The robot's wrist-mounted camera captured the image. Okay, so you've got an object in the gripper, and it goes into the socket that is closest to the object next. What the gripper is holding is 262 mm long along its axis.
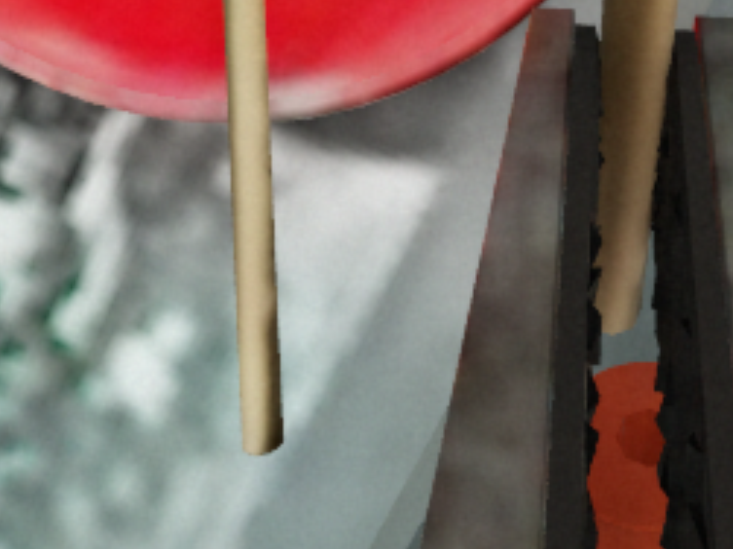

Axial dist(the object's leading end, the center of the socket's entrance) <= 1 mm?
no
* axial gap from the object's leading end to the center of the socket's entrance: 11.5 mm
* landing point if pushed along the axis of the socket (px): [610, 385]
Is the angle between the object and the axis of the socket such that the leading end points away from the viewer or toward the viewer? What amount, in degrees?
away, 11°
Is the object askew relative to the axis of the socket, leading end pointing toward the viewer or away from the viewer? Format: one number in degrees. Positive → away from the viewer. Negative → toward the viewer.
11
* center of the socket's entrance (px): [649, 436]
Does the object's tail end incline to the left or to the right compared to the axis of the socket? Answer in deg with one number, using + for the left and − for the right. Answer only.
-3
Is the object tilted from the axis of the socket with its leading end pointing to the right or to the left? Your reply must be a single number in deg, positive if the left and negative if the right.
3
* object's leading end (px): [611, 315]
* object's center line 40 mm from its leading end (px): [635, 55]
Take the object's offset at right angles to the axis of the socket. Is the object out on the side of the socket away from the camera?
Yes
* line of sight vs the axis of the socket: 38°
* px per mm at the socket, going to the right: 8.7
